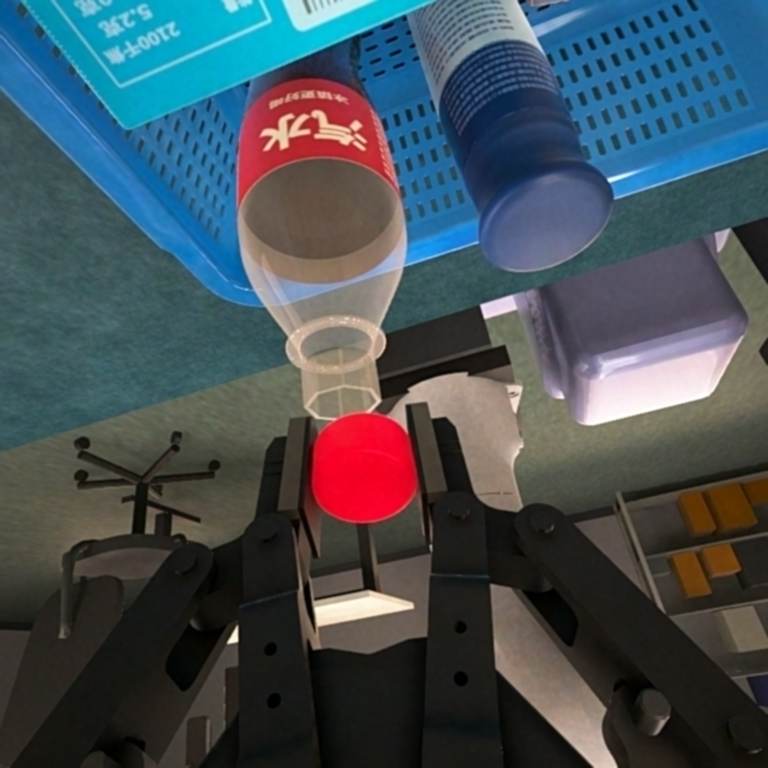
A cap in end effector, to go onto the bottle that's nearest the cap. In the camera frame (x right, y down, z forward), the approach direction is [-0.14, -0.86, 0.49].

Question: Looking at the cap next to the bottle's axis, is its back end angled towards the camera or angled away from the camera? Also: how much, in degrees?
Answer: 27 deg towards

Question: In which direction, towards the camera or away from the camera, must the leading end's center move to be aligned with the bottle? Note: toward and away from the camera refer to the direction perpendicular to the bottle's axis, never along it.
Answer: towards

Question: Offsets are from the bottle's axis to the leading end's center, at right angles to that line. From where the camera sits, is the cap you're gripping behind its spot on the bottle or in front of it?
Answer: Behind

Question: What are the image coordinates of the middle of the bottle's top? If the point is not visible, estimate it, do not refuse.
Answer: (343, 404)

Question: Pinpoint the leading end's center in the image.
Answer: (362, 449)

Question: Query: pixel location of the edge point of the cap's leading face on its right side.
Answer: (410, 444)

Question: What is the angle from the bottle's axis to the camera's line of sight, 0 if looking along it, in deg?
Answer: 62

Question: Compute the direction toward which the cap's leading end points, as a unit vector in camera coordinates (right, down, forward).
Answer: [-0.08, -0.55, 0.83]

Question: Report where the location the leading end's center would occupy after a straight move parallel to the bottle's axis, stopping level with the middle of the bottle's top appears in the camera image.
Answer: (357, 406)
